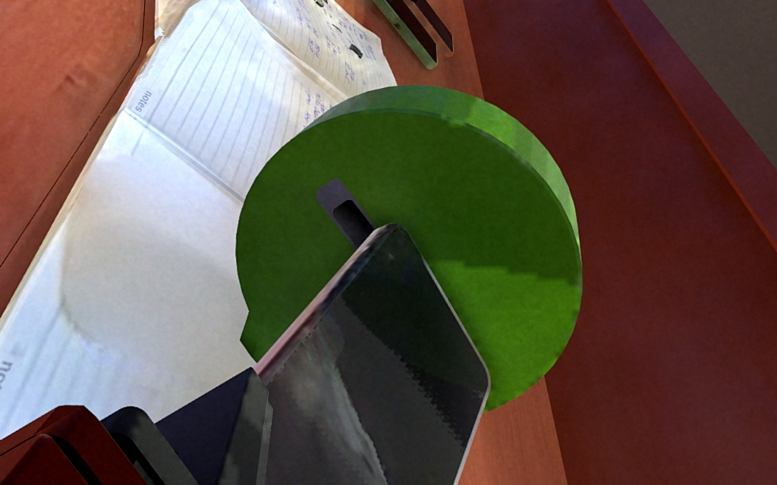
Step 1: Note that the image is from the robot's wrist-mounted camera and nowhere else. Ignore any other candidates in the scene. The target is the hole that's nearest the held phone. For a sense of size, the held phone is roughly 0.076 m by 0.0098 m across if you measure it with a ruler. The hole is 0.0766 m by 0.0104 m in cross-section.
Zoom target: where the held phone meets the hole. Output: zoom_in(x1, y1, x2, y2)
zoom_in(270, 75, 680, 485)
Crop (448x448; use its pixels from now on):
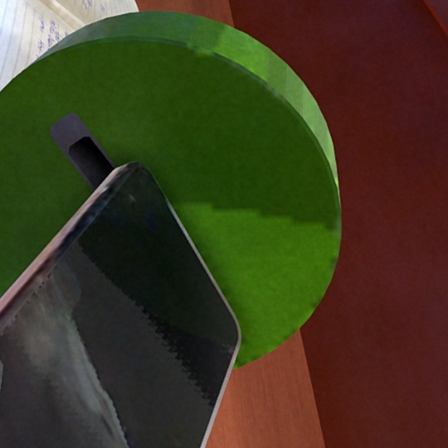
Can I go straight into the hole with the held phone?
No. Tilt the held phone's back end 7° right and 3° closer to the camera, pivoting on its leading end. Turn it 6° counterclockwise, as seen from its back end. Move the held phone 17 mm left. Then guide it straight in.
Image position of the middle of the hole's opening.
x=141, y=226
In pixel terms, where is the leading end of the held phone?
x=184, y=249
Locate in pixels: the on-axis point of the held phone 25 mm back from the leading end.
x=162, y=288
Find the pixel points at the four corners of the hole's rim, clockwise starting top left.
x=64, y=149, x=87, y=134, x=214, y=300, x=191, y=311
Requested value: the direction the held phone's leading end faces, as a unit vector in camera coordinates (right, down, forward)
[0.34, -0.42, 0.84]
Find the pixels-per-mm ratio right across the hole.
2.8
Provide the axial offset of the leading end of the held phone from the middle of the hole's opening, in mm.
5
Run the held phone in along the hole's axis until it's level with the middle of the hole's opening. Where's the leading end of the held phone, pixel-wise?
x=186, y=241
